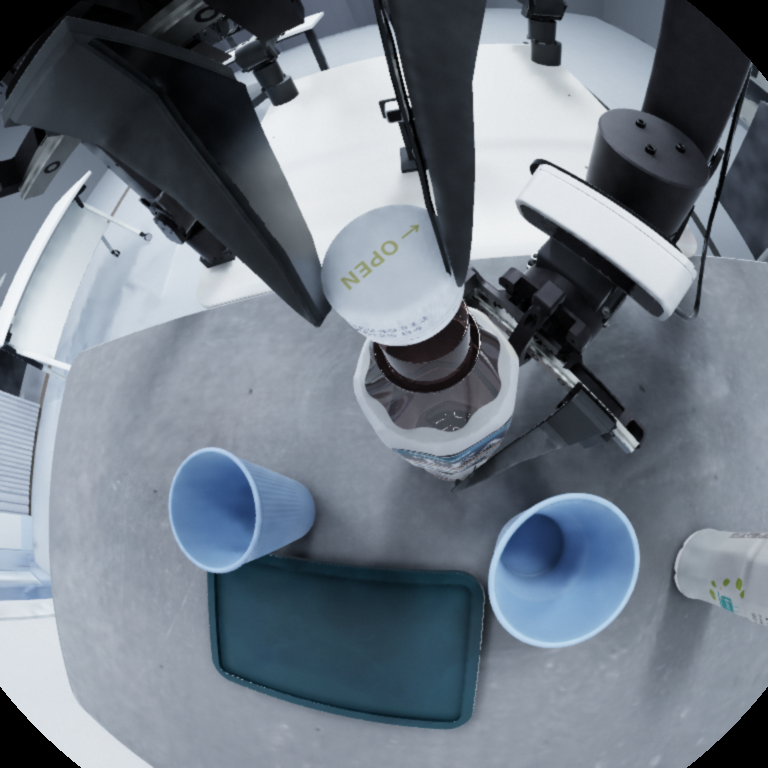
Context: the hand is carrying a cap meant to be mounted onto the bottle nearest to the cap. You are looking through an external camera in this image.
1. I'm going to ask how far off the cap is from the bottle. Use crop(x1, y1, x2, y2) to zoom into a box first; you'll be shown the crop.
crop(320, 210, 510, 400)
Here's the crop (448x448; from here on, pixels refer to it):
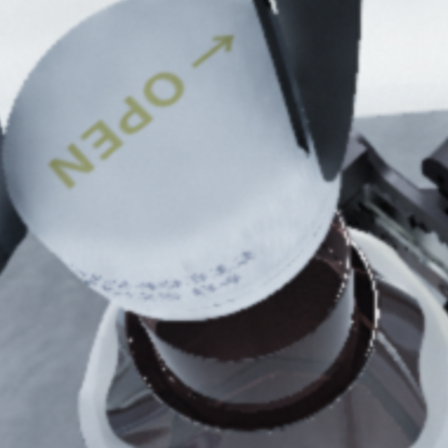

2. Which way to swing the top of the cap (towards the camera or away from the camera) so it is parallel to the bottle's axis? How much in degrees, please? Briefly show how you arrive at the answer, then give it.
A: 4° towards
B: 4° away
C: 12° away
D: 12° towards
Leading end at x=196, y=185
10 mm back along its center line: x=166, y=136
If it were straight, that would be at x=176, y=126
The difference has a component of 5.9 px towards the camera
At about 8.1 px/mm, that's 5.9 / 8.1 = 0.7 mm
Its top leans asin(0.7 / 10) = 4° that way, so its leading end points away from the camera
Answer: B

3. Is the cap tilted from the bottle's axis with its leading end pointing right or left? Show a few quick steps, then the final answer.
Leading end at x=196, y=185
10 mm back along its center line: x=166, y=136
If it were straight, that would be at x=176, y=126
The difference has a component of 12.2 px left
At about 10.78 px/mm, that's 12.2 / 10.78 = 1.1 mm
Its top leans asin(1.1 / 10) = 6° that way, so its leading end points right
Answer: Right

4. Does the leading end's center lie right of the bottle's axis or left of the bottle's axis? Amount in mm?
1.8 mm left

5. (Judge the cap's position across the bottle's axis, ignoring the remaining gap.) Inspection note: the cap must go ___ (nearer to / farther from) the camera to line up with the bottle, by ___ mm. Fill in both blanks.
Nearer to, 6.1 mm

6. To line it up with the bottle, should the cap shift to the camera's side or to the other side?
the camera's side
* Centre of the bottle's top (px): x=235, y=253
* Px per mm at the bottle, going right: 9.5
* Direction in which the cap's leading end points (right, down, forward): [0.32, 0.21, 0.92]
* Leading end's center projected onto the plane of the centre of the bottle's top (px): x=205, y=212
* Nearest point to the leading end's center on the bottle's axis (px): x=228, y=227
